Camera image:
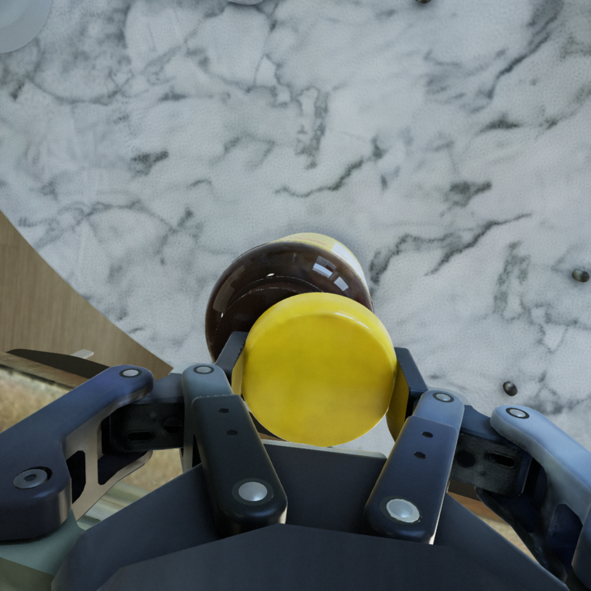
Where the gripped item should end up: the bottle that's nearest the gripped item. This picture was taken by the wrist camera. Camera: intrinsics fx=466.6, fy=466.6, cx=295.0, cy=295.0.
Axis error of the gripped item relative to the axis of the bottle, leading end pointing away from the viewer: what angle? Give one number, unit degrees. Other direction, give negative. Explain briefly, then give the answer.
Leading end at x=318, y=363
10 mm back along its center line: x=317, y=377
If it were straight, that would be at x=316, y=372
The difference has a component of 3.9 px away from the viewer
At about 2.71 px/mm, that's 3.9 / 2.71 = 1.4 mm
Its back end leans asin(1.4 / 10) = 8° that way, so its leading end points toward the viewer
Answer: -8
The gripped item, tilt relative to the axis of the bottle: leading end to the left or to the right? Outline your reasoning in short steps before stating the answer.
Leading end at x=318, y=363
10 mm back along its center line: x=317, y=377
If it were straight, that would be at x=316, y=372
The difference has a component of 3.0 px to the right
At about 2.86 px/mm, that's 3.0 / 2.86 = 1.0 mm
Its back end leans asin(1.0 / 10) = 6° that way, so its leading end points to the left
Answer: left
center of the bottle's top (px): x=275, y=351
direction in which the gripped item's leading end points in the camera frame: [0.06, -0.33, 0.94]
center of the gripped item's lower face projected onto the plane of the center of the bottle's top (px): x=318, y=359
